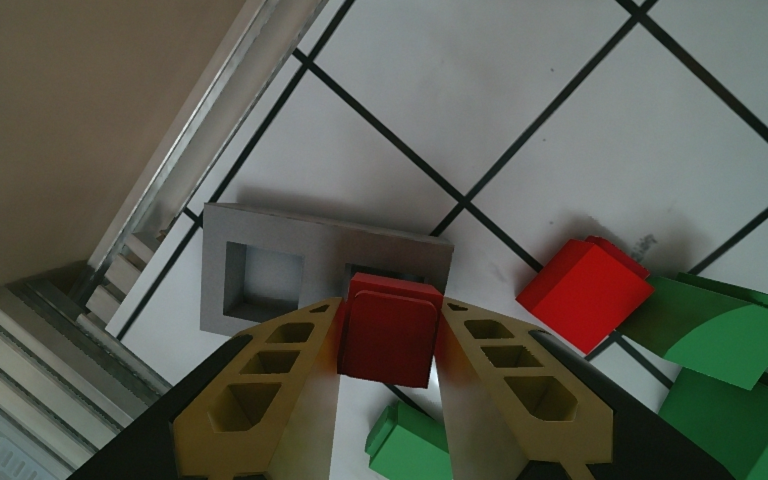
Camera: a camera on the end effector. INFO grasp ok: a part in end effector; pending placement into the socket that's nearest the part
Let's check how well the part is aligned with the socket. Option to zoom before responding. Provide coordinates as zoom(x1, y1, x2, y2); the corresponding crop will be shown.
zoom(300, 200, 530, 430)
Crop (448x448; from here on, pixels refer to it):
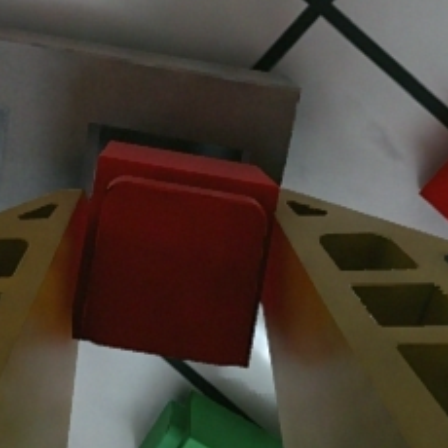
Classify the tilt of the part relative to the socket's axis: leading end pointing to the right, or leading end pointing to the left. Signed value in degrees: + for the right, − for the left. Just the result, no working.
-4
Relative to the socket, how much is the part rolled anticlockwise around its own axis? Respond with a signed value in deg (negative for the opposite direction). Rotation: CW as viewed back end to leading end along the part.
0
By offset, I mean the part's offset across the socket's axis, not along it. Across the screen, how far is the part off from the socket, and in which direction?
3.8 mm to the right
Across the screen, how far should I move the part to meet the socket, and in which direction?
3.8 mm to the left
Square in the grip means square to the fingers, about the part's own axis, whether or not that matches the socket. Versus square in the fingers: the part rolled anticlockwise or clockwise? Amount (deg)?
10° clockwise
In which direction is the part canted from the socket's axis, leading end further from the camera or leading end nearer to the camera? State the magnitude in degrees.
10° further
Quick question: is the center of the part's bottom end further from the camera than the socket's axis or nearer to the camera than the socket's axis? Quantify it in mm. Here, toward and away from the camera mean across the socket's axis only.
1.6 mm nearer
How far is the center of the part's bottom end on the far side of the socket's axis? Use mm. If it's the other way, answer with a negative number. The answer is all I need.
-1.6
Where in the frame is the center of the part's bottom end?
[170, 226]
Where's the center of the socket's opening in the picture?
[156, 213]
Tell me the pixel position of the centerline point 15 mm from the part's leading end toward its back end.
[173, 253]
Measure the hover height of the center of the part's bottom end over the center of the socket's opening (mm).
7.9
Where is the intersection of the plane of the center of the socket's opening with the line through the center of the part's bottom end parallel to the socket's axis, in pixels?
[173, 210]
